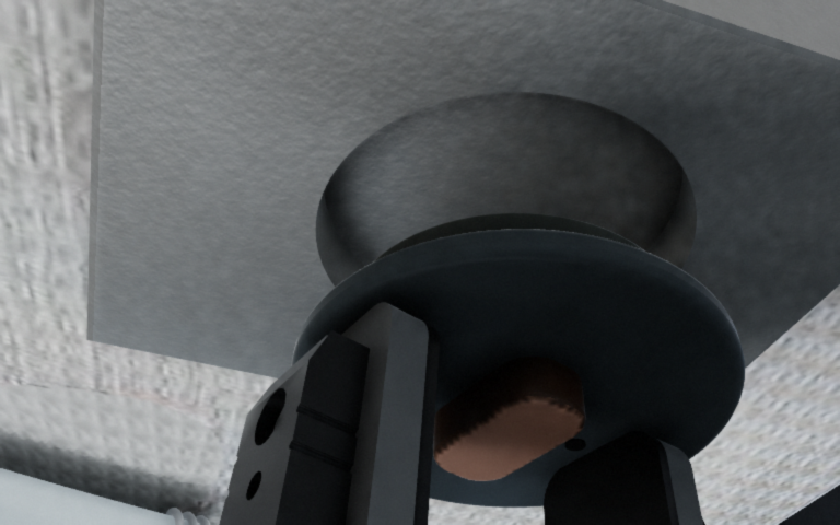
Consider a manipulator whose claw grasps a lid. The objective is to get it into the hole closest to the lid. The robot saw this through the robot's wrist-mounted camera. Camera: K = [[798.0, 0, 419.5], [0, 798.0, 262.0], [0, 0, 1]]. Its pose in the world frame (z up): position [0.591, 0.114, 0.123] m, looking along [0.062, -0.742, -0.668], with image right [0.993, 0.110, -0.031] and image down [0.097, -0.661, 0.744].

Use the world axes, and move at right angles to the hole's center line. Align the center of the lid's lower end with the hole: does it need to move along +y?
No

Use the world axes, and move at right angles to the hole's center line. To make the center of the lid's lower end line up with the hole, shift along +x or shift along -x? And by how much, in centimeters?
+x, 0.06 cm

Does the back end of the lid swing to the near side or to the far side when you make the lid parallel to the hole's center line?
Far side

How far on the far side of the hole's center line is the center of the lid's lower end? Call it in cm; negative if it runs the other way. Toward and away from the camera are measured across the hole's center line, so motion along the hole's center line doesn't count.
-0.39

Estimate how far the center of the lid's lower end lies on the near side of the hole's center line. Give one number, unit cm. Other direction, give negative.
0.39

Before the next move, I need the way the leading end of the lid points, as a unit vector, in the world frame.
[0.01, -0.03, -1.00]

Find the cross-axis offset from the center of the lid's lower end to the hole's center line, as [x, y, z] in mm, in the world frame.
[0.6, -3.8, 0.0]

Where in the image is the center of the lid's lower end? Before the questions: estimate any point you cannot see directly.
(509, 332)

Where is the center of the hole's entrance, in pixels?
(502, 246)

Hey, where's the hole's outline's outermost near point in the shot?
(494, 92)

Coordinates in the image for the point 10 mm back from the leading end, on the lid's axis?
(511, 389)

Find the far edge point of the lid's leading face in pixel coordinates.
(513, 423)

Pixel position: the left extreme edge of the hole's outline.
(319, 256)

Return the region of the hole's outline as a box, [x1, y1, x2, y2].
[315, 92, 696, 354]

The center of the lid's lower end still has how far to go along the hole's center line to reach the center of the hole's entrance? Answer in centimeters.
2.11 cm

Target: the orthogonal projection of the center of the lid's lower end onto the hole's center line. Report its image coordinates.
(508, 348)

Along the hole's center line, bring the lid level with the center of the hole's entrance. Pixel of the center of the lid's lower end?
(503, 230)

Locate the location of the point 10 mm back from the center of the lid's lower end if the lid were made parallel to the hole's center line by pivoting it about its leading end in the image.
(512, 390)
